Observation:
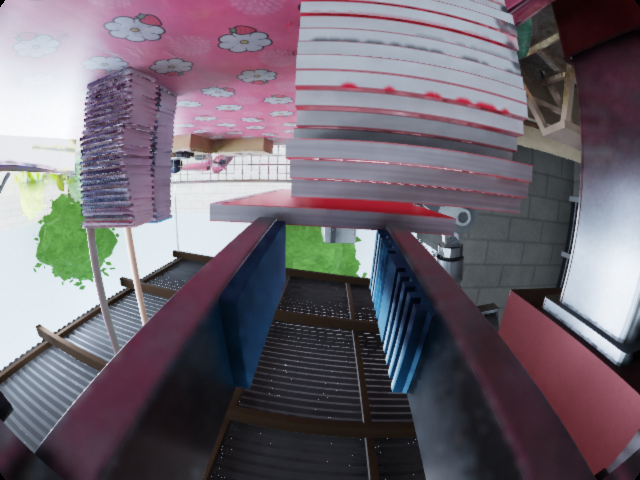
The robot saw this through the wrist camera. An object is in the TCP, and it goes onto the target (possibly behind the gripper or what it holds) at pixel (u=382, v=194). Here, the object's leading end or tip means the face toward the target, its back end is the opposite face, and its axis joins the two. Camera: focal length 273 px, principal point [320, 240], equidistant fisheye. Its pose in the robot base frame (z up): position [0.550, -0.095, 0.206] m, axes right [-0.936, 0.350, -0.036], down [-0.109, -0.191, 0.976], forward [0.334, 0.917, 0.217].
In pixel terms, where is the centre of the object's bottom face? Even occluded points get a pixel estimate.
[332, 196]
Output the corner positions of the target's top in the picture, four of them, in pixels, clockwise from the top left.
[289, 198], [315, 187], [417, 193], [520, 214]
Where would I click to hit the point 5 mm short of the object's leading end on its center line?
[331, 205]
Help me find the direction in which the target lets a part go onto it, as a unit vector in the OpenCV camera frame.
[0.04, -0.98, -0.22]
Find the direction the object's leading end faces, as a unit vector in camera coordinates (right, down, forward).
[0.05, -0.97, -0.22]
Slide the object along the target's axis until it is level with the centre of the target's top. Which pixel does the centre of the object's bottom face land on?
[332, 191]
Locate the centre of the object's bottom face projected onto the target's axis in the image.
[382, 199]
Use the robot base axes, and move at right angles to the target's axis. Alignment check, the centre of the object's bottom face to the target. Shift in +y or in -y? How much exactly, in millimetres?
Hard to tell from this view: somewhere between 6.0 mm -y and 12.0 mm +y. I'd look again from closer, or from another side.
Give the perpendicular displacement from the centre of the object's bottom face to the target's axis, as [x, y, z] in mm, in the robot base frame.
[-26.0, 8.6, 0.0]
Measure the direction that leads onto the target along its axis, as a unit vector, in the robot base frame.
[0.00, 0.00, -1.00]
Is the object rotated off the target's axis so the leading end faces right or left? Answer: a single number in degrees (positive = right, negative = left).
+1.1
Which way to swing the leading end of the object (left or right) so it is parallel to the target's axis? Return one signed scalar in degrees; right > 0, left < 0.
-1.1
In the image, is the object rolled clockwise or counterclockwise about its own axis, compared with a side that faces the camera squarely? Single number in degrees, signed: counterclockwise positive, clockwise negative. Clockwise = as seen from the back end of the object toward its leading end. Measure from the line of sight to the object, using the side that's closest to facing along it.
-0.8
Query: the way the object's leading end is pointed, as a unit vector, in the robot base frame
[-0.02, 0.00, -1.00]
